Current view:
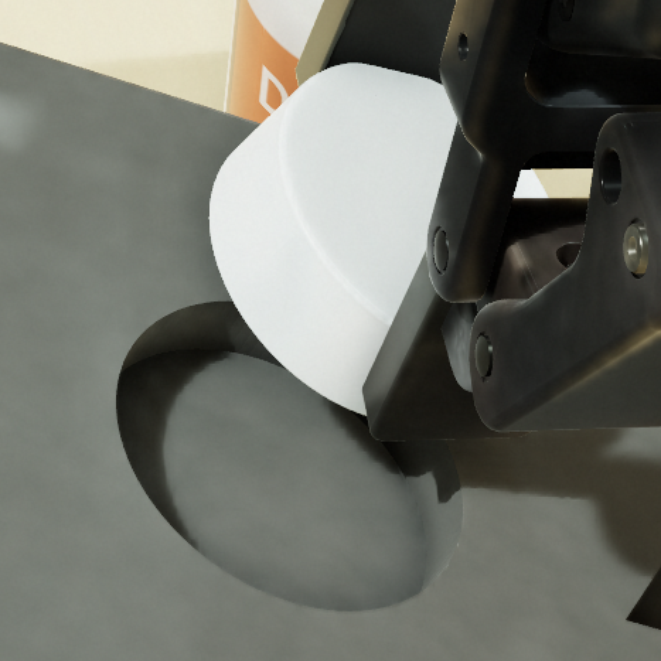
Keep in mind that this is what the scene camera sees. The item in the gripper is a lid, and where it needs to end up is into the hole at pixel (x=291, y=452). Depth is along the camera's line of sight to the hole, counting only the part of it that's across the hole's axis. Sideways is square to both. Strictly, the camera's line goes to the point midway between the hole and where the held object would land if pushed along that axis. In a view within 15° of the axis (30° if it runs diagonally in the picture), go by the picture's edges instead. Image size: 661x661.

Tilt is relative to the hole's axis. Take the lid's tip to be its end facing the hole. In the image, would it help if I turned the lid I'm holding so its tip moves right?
Yes

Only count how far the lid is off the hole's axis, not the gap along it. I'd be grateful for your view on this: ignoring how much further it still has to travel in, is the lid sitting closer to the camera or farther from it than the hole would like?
farther

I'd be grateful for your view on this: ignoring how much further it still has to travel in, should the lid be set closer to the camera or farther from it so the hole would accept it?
closer
